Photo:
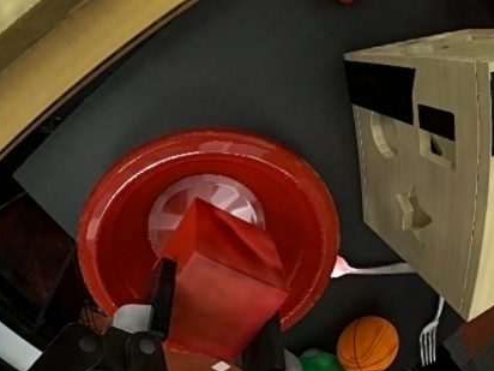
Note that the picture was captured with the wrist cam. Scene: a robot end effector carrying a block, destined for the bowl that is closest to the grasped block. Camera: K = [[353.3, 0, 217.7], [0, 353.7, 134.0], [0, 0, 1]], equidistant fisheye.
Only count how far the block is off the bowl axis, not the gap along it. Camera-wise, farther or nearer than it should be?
Nearer

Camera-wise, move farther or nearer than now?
Farther

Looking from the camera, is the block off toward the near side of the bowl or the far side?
Near side
